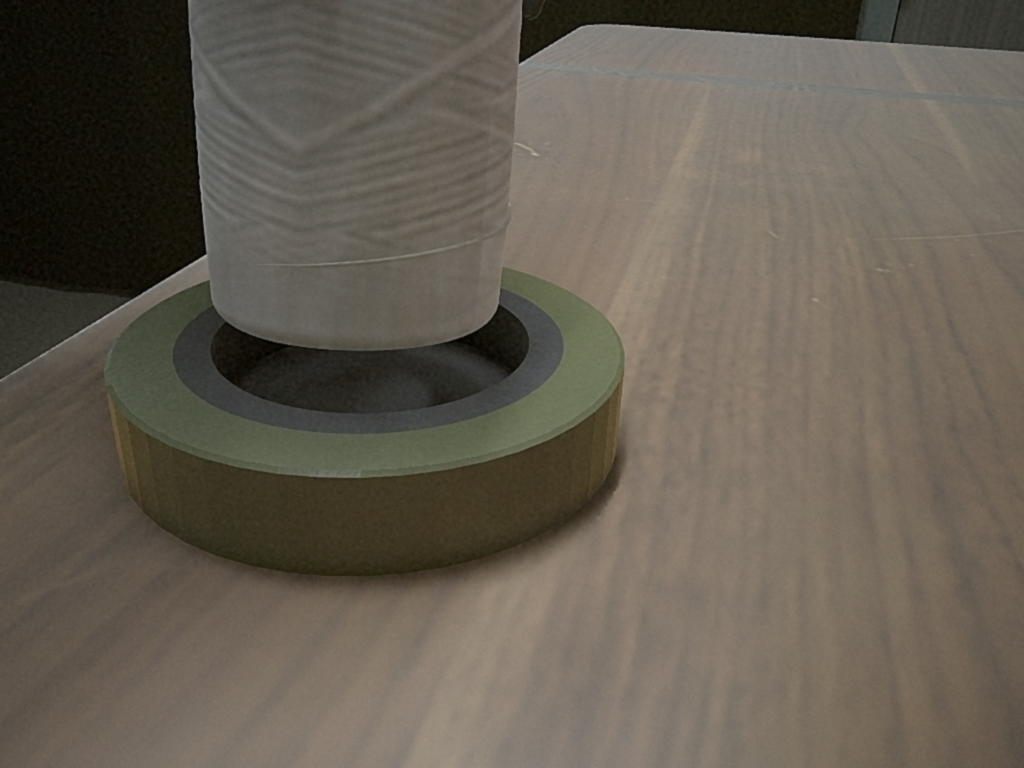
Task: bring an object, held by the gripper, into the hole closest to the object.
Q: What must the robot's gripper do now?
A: Tilt the object's rear end 2 degrees to the left and 7 degrees nearer to the camera, pivoting on its bottom. Move the object 2 mm to the right. Then guide it straight in.
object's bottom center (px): [358, 313]
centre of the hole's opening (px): [373, 336]
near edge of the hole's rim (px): [377, 413]
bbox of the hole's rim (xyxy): [210, 280, 529, 413]
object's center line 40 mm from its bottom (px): [358, 73]
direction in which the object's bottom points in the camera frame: [-0.06, 0.94, 0.34]
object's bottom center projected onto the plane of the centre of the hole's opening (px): [359, 334]
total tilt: 8 degrees
